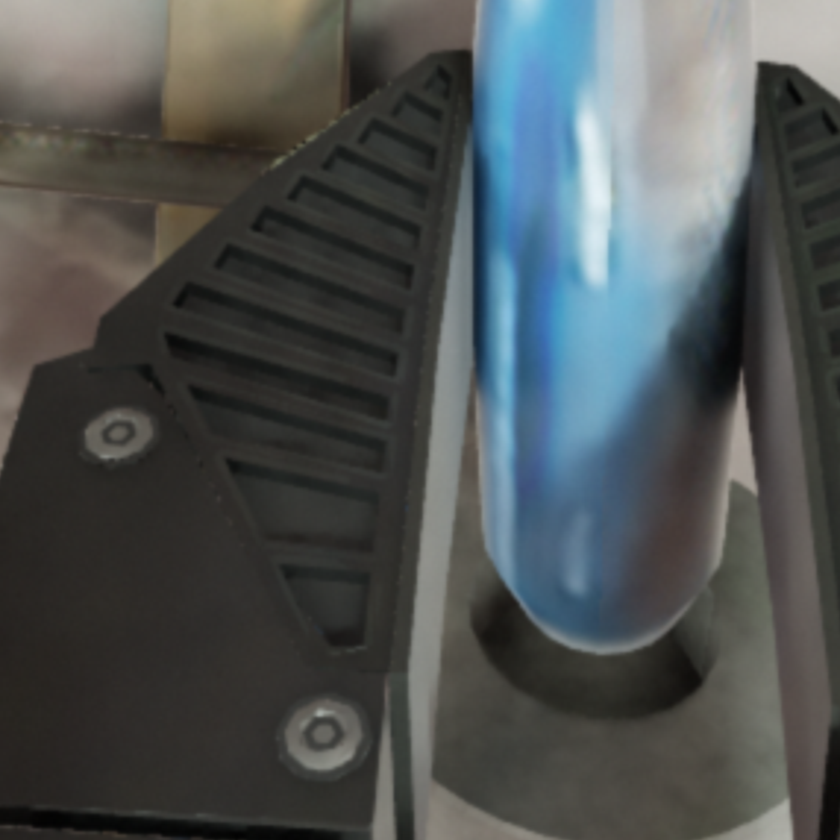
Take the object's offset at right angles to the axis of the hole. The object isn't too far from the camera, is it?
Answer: No, it isn't.

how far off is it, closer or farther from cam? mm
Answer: closer, 3.2 mm

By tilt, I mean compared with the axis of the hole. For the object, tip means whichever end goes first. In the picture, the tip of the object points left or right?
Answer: right

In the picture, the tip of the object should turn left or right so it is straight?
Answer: left

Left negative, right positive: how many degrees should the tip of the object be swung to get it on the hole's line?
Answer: -4°
